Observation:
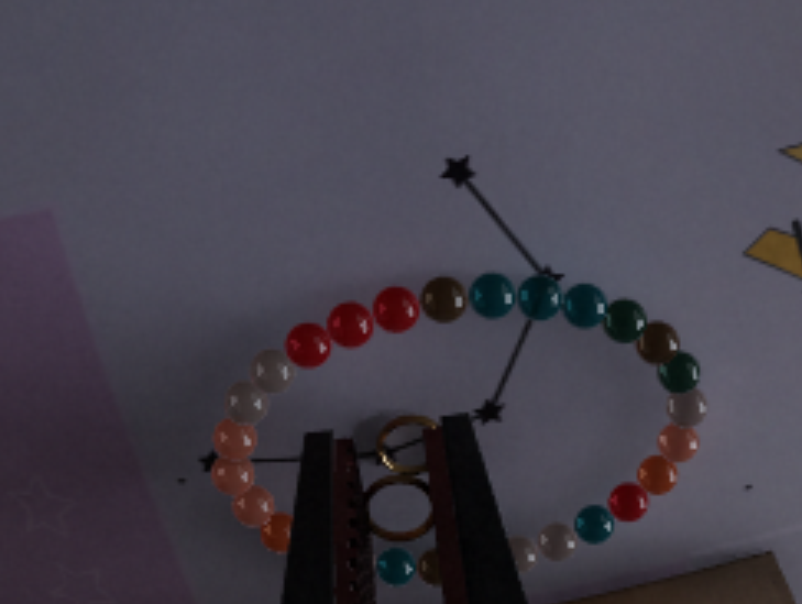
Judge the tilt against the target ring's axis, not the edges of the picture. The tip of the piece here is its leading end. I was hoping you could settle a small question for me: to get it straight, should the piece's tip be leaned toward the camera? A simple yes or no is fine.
Yes
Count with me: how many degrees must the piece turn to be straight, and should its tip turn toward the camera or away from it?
7 degrees, toward the camera.
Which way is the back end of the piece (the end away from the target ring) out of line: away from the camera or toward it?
Toward it
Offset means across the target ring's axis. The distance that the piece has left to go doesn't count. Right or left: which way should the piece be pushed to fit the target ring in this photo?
It should be pushed to the right.
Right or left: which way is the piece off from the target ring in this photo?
It's off to the left.
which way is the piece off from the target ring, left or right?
left
